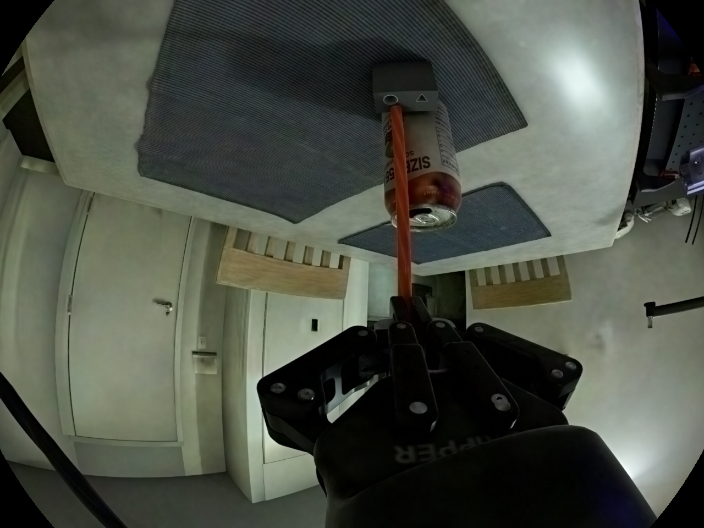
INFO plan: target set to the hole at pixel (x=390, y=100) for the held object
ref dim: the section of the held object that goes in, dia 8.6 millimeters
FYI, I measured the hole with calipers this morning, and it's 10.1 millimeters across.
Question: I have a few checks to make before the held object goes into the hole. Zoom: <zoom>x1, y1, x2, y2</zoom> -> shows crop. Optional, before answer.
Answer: <zoom>340, 80, 440, 180</zoom>
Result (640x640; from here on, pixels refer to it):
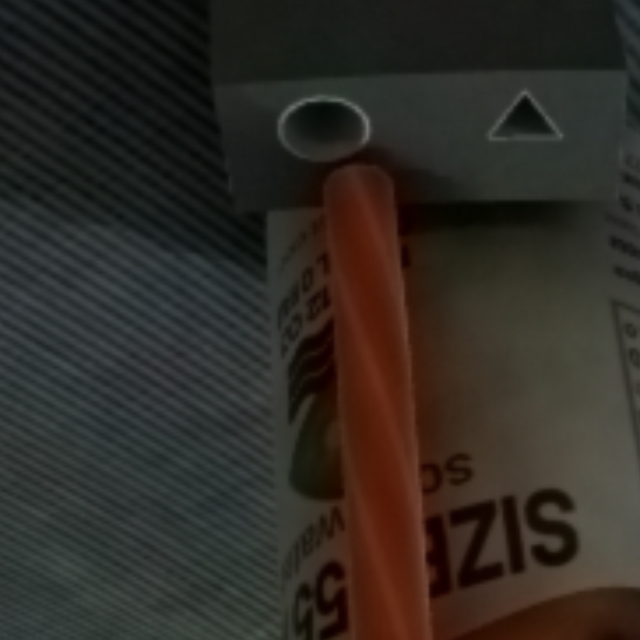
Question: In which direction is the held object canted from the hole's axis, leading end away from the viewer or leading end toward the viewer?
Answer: Toward
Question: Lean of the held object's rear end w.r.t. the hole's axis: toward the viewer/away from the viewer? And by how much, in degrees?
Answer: Away, 4.5°
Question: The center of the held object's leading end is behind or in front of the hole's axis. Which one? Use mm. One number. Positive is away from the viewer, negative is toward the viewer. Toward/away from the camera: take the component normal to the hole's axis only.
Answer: 8.2
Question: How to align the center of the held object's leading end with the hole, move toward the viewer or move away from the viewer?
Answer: Toward
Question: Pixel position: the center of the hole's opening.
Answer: x=323, y=129
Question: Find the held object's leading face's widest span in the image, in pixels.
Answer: 69 px
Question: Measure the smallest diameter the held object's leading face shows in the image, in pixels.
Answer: 43 px
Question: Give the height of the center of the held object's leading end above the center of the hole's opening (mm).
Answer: 2.0 mm
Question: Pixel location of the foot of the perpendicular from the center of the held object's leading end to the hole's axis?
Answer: x=324, y=139
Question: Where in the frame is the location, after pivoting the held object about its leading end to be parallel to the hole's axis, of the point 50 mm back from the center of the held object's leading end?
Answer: x=379, y=499
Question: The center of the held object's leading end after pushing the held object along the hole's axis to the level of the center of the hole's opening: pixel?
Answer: x=357, y=174
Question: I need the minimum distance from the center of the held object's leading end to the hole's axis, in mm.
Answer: 9.0 mm
